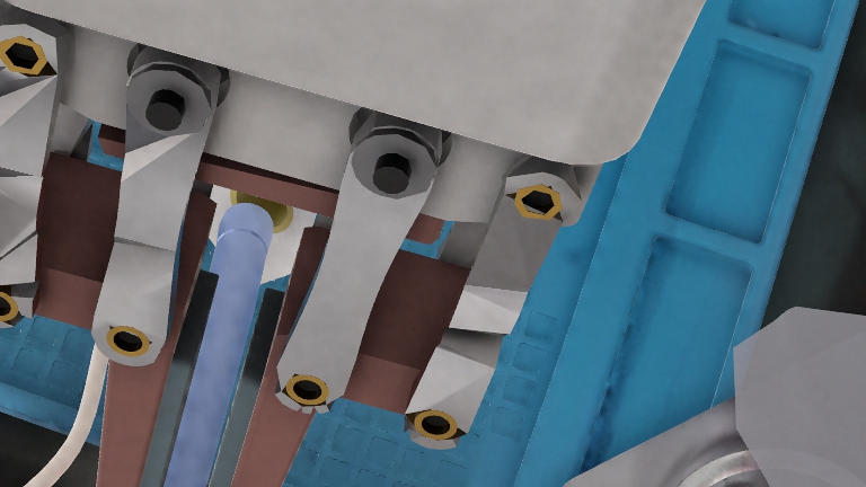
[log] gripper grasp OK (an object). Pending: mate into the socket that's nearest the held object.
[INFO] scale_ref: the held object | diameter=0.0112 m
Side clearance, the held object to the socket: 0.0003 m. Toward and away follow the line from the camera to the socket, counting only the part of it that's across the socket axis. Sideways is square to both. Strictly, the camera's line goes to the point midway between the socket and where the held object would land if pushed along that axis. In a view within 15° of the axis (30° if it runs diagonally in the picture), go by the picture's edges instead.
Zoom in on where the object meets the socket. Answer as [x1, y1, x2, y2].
[120, 160, 330, 370]
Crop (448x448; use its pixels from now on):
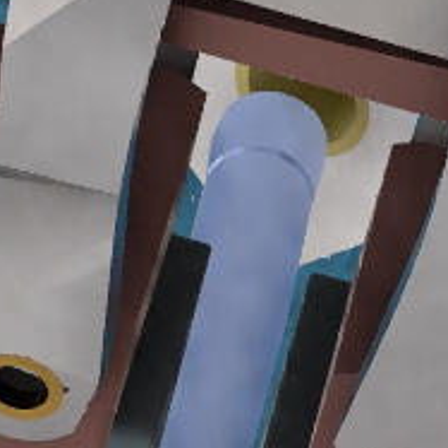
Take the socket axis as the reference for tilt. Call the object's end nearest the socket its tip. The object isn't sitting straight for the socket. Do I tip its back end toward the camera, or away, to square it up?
Away
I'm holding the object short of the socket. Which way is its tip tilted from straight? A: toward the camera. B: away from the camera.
B
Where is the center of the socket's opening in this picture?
(301, 94)
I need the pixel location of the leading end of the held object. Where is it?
(273, 132)
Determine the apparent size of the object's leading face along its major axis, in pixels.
112 px
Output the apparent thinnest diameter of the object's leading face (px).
93 px
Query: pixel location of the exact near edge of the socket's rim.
(329, 60)
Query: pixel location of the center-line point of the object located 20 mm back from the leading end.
(245, 247)
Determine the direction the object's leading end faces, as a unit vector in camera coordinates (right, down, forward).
[0.05, -0.55, 0.84]
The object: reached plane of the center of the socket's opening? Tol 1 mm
No
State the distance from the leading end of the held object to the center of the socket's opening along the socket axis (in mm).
7 mm
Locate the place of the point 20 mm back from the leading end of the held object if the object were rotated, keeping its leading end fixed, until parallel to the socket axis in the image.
(177, 248)
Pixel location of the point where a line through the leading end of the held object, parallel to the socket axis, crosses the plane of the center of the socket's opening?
(302, 96)
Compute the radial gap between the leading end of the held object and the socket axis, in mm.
0 mm
